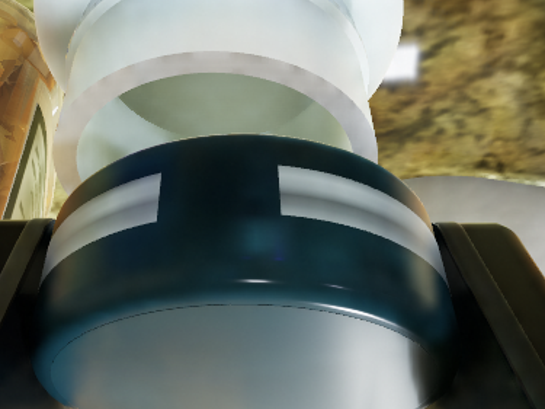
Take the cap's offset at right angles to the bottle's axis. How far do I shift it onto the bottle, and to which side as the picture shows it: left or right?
2.9 mm to the left

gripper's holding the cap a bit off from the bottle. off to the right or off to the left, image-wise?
to the right

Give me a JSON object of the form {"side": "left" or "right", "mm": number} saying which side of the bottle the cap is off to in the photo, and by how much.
{"side": "right", "mm": 2.9}

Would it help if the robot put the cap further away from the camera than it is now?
No

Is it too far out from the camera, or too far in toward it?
Too far out from the camera, 1.9 mm.

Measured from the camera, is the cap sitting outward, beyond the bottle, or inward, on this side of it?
Outward
